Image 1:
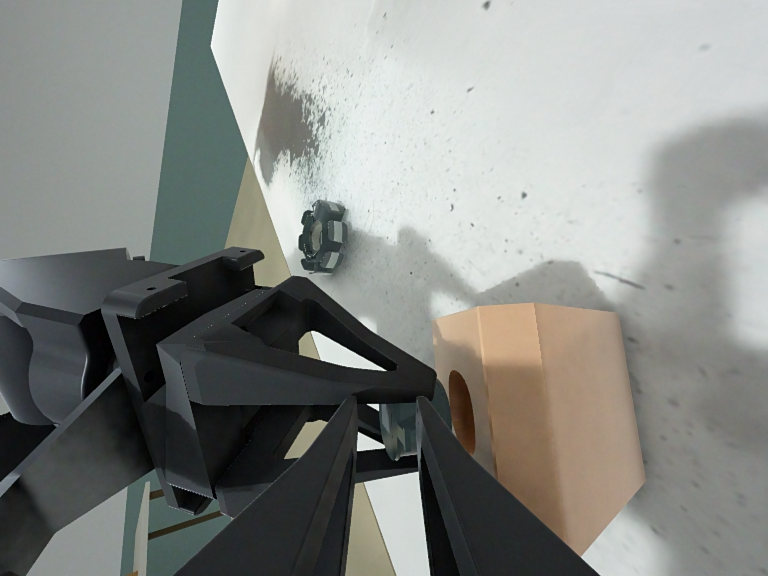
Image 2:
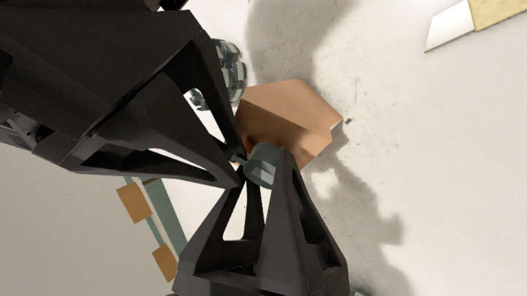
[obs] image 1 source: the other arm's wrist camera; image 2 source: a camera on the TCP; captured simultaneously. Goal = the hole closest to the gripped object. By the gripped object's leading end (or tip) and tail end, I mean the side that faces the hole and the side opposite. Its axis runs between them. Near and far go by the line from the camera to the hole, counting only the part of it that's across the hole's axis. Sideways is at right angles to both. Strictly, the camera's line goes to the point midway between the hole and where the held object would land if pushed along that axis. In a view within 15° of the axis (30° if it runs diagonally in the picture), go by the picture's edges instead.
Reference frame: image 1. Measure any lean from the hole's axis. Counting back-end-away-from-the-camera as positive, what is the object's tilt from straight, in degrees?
-10 degrees
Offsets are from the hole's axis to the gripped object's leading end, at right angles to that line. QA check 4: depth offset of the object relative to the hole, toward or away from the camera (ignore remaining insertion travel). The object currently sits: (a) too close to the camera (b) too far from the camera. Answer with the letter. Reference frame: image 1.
b
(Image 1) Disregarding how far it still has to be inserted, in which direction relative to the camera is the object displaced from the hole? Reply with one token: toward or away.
away
